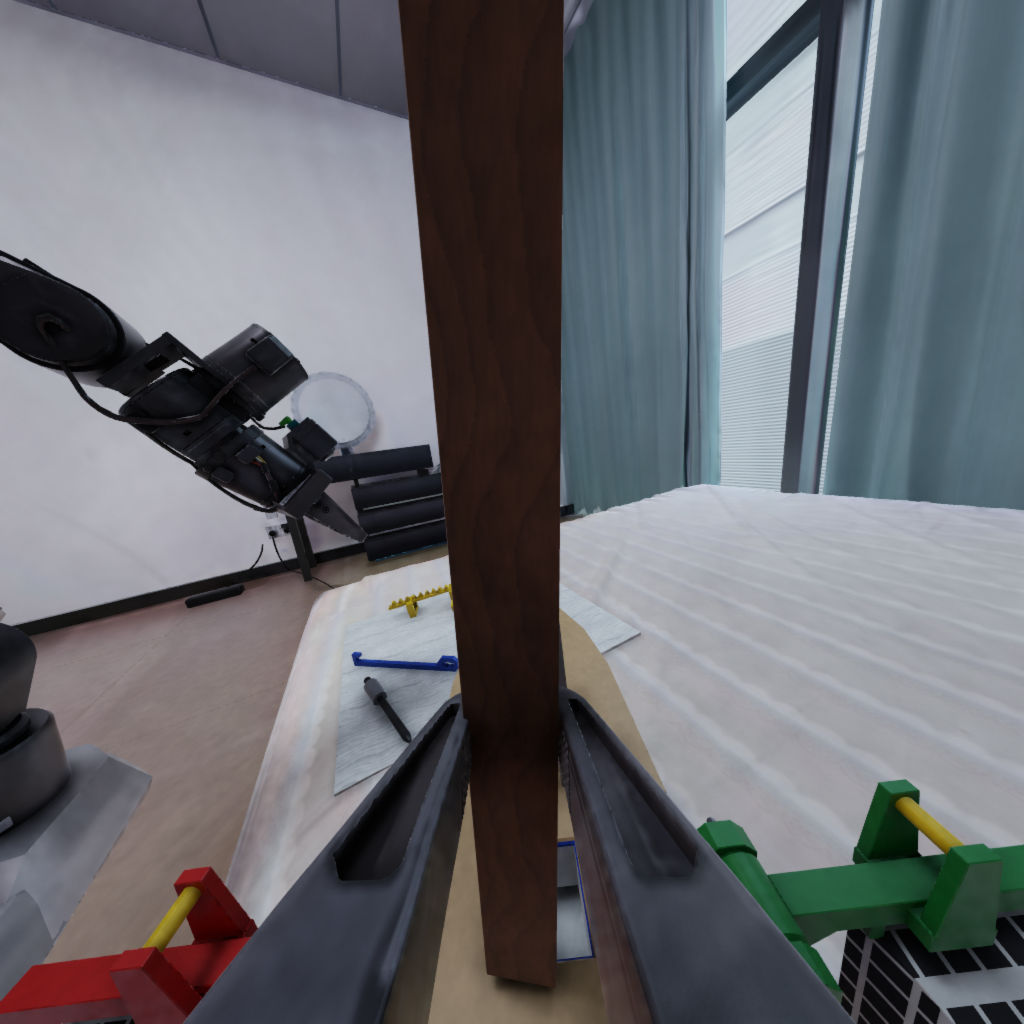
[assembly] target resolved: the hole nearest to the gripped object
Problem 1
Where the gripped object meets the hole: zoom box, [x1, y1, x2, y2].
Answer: [390, 704, 710, 1024]
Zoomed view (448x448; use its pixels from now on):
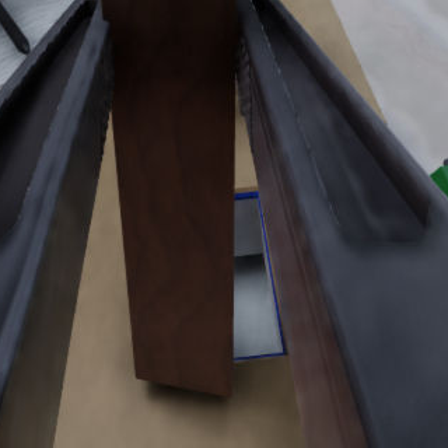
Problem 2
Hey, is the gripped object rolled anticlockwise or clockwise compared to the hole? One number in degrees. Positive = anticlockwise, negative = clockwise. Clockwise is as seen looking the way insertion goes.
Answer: -8.2
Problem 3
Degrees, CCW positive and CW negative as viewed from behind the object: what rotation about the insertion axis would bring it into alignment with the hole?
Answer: 8.2°
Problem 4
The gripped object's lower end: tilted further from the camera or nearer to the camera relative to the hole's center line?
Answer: further
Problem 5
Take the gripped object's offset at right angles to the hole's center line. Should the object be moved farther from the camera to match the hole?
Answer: Yes
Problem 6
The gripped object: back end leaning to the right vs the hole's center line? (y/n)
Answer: yes
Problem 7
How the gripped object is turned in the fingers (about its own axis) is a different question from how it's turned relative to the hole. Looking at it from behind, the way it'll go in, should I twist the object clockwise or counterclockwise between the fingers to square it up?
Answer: counterclockwise
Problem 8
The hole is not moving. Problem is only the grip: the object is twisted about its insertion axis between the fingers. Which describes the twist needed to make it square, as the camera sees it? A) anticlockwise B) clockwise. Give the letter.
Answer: A
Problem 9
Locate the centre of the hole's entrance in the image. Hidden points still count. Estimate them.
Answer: (227, 264)
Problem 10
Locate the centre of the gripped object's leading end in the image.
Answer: (187, 316)
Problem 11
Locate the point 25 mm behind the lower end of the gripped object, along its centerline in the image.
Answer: (185, 249)
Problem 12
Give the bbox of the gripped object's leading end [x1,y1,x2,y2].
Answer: [136, 248, 231, 400]
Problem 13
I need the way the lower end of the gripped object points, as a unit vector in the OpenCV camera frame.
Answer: [0.03, 0.97, 0.26]
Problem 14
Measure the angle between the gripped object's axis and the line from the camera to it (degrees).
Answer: 21.6
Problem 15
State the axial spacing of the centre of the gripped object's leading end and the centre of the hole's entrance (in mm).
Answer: 3.1
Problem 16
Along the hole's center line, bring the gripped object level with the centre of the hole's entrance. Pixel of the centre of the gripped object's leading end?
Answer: (189, 324)
